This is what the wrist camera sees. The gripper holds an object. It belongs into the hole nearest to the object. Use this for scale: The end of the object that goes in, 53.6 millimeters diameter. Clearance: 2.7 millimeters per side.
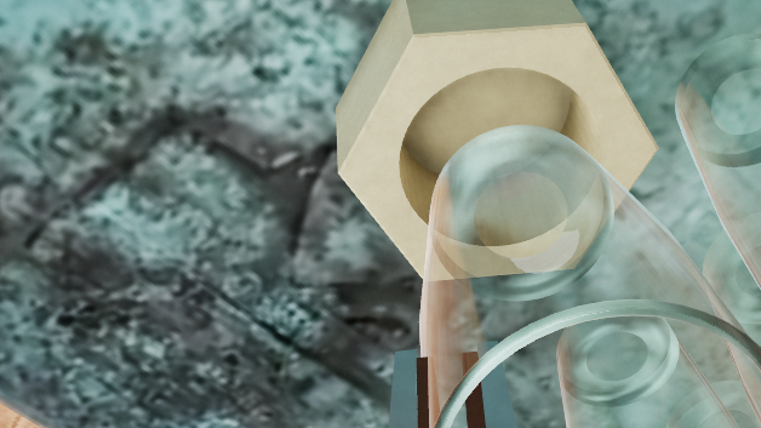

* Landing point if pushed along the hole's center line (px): (497, 147)
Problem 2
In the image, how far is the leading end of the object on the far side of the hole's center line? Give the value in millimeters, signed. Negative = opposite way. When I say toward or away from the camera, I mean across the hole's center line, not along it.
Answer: -4.8
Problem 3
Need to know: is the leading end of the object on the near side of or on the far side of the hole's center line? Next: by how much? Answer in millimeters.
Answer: Near side, 4.8 mm
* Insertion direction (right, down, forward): [-0.10, -0.49, 0.87]
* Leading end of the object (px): (517, 206)
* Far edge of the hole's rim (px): (526, 240)
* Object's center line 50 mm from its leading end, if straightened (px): (557, 327)
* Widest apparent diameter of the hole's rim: 204 px
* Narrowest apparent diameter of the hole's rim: 175 px
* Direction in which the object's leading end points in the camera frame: [-0.07, -0.36, 0.93]
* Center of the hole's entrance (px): (500, 161)
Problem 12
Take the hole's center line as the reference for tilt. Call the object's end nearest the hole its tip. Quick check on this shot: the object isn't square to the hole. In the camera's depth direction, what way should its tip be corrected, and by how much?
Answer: Toward the camera, 8°
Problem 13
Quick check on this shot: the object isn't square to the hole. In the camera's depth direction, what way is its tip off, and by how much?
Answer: Away from the camera, 8°
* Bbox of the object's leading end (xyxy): [430, 124, 603, 284]
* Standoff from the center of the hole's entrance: 33.0 mm
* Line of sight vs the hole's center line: 30°
